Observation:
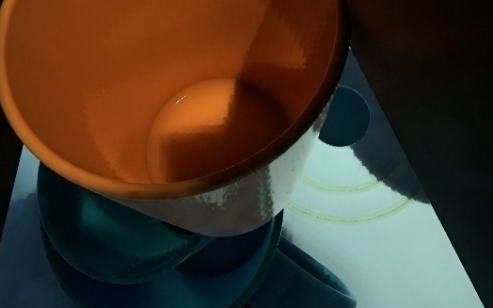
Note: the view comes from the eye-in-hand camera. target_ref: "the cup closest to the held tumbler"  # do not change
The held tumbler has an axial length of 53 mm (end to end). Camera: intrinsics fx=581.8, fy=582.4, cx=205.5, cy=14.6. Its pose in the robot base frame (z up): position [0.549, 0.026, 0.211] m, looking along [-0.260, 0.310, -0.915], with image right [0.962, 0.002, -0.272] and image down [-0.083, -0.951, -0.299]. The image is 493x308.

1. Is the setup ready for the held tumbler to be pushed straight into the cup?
Not yet. Swing the held tumbler's tail end 14° toward the bottom of the picture and 5° further from the camera, pivoting on its leading end. Shift the held tumbler 7.8 mm toward the bottom of the picture and 21.7 mm further from the camera. Then guide it straight in.

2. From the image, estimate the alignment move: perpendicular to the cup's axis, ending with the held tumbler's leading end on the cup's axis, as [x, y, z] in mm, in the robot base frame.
[-22.8, -3.7, 0.0]

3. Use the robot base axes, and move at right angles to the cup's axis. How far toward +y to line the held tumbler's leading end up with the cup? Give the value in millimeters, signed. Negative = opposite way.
-3.7

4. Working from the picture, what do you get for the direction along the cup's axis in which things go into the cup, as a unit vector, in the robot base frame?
[0.00, 0.00, -1.00]

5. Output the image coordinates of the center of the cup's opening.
(123, 176)

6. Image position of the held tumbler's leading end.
(222, 153)

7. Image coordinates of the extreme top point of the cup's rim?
(142, 86)

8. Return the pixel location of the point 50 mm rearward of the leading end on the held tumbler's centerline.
(169, 23)

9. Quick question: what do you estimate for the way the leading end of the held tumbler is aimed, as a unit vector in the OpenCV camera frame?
[0.15, 0.50, 0.85]

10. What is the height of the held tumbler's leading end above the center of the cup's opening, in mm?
6.4 mm

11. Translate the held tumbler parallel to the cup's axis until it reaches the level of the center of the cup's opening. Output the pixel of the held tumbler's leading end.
(230, 156)
